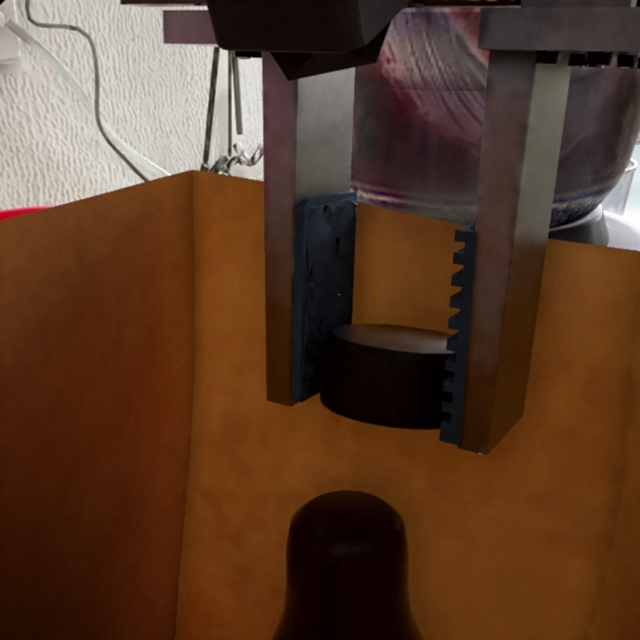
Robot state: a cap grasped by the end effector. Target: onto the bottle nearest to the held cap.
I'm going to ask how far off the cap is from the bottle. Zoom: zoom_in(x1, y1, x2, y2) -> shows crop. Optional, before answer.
zoom_in(210, 280, 530, 600)
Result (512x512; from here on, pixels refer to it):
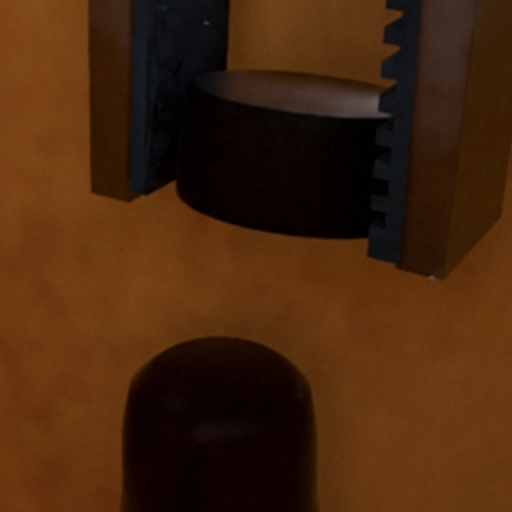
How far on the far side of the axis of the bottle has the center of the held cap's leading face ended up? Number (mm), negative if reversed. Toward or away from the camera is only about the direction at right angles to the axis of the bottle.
1.1
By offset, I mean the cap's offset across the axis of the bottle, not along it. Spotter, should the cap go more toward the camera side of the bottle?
Yes
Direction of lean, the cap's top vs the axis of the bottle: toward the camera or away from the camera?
away
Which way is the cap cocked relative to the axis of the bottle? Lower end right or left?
left
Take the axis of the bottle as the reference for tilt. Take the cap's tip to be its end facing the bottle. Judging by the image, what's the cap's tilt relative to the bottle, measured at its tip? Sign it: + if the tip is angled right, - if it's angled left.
-5.6°
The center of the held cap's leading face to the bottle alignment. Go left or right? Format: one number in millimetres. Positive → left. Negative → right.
10.0
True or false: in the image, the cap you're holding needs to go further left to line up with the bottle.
True
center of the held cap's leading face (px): (295, 204)
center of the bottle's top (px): (219, 372)
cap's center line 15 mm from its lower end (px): (307, 91)
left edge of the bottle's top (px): (140, 371)
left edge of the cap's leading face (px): (174, 191)
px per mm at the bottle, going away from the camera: 4.2
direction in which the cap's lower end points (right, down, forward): [-0.09, 0.98, 0.17]
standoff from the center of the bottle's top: 25.3 mm
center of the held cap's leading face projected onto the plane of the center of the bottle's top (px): (292, 369)
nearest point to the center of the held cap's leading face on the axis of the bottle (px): (217, 207)
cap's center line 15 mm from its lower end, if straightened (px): (296, 97)
